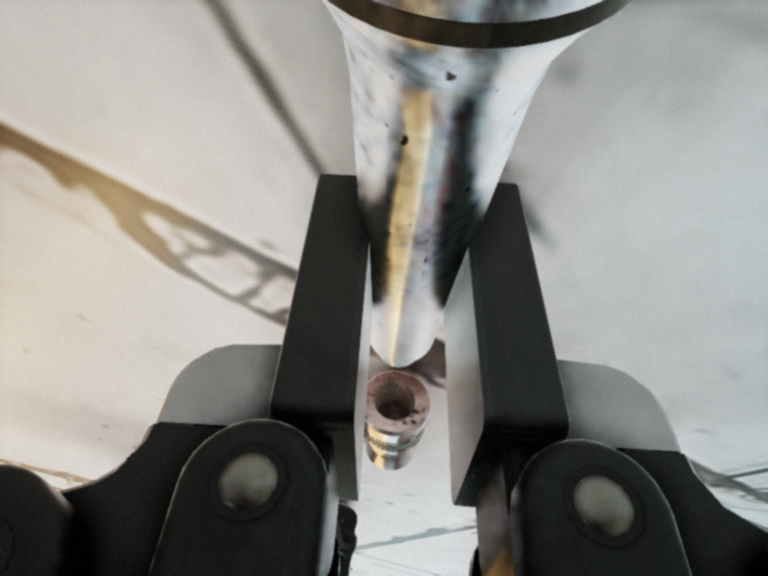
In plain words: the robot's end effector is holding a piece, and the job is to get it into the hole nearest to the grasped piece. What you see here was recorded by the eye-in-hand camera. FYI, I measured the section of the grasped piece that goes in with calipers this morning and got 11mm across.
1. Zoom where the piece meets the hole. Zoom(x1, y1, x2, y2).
zoom(270, 180, 540, 450)
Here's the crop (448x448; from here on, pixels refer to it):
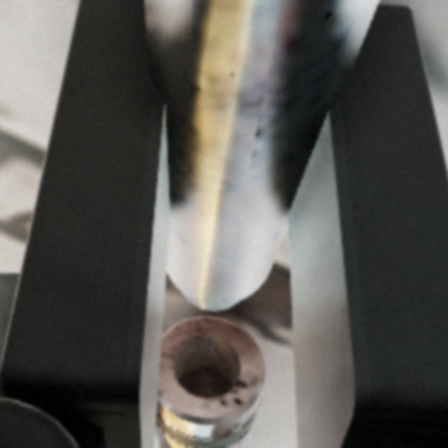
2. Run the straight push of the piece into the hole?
No. Tilt the piece's rear end 16.8° further from the camera, pivoting on its leading end. Move the piece 1 mm further from the camera. Then push it straight in.
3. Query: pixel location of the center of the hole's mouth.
(207, 366)
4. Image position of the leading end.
(213, 275)
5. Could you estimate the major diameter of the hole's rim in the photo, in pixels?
68
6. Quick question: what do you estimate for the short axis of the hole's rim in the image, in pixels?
62
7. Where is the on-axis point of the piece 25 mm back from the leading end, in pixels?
(221, 223)
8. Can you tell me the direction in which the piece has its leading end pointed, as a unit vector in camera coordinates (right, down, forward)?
[-0.01, 0.36, 0.93]
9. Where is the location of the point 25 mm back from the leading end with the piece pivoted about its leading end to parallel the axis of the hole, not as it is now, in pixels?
(222, 172)
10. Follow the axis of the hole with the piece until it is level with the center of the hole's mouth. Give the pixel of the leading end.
(205, 373)
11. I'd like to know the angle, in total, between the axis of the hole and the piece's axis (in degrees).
16.8
